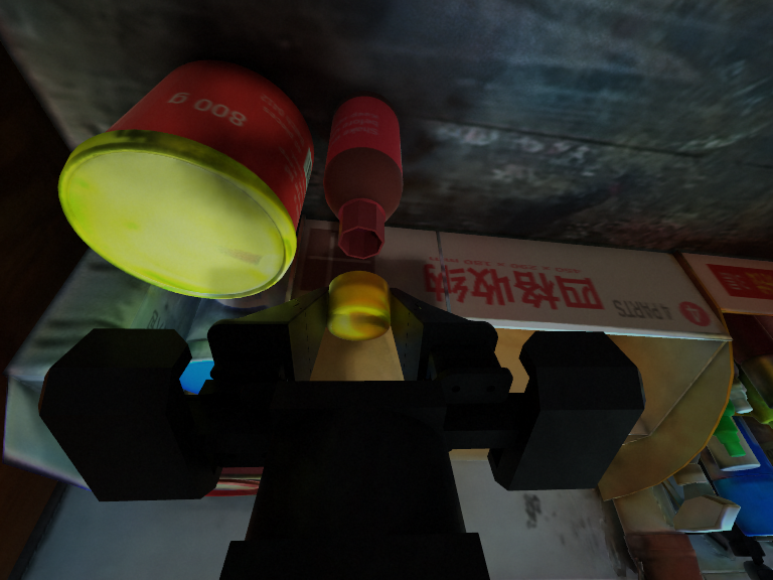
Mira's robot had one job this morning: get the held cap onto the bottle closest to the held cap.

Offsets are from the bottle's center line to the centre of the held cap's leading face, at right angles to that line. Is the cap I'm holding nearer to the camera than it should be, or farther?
It's farther than it should be.
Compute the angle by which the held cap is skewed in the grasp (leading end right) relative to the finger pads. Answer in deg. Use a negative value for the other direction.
0
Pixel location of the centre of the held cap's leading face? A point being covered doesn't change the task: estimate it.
[359, 287]
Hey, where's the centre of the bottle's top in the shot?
[361, 243]
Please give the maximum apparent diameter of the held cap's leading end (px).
58
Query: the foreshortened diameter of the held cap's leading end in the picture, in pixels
35
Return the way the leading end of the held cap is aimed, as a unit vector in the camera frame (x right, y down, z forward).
[-0.02, -0.80, 0.60]
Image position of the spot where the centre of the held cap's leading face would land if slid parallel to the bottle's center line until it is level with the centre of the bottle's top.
[361, 249]
